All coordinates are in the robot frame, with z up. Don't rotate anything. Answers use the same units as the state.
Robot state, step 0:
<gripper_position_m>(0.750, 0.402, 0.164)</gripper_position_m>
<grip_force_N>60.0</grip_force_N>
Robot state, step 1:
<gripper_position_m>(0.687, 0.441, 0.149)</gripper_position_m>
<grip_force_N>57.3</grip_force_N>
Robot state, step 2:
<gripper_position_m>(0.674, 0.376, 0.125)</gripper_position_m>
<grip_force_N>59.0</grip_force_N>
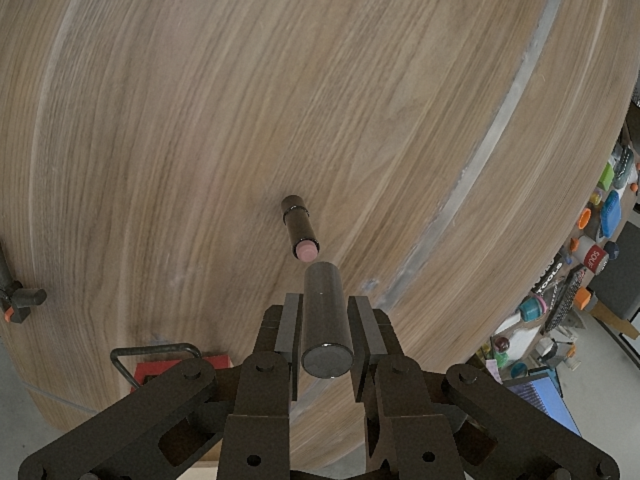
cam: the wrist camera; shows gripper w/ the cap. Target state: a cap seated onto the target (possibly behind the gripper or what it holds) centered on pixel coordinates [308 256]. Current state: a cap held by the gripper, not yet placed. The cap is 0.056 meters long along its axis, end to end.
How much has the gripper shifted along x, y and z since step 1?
(-0.013, -0.065, -0.024)

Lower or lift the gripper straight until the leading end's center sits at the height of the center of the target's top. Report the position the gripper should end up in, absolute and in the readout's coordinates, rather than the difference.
(0.674, 0.376, 0.105)

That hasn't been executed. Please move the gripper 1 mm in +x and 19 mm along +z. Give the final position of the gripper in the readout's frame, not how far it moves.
(0.675, 0.376, 0.144)
